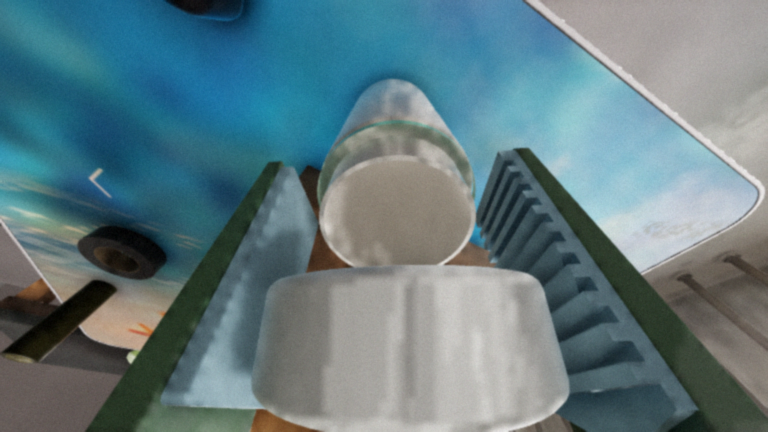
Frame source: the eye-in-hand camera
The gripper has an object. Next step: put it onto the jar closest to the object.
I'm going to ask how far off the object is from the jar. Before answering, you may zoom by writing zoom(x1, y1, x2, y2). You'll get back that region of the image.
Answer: zoom(190, 52, 570, 432)
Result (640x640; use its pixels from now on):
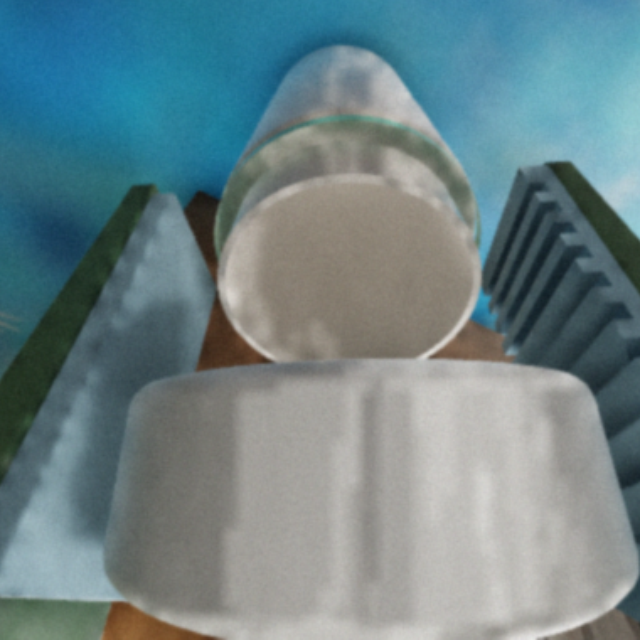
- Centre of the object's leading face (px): [353, 394]
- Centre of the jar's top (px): [347, 297]
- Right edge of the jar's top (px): [481, 292]
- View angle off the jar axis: 41°
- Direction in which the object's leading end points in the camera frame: [-0.01, -0.92, 0.39]
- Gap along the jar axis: 18 mm
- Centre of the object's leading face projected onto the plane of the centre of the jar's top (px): [349, 298]
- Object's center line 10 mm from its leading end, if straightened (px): [357, 474]

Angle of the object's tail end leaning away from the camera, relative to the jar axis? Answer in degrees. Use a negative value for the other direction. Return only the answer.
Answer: +29
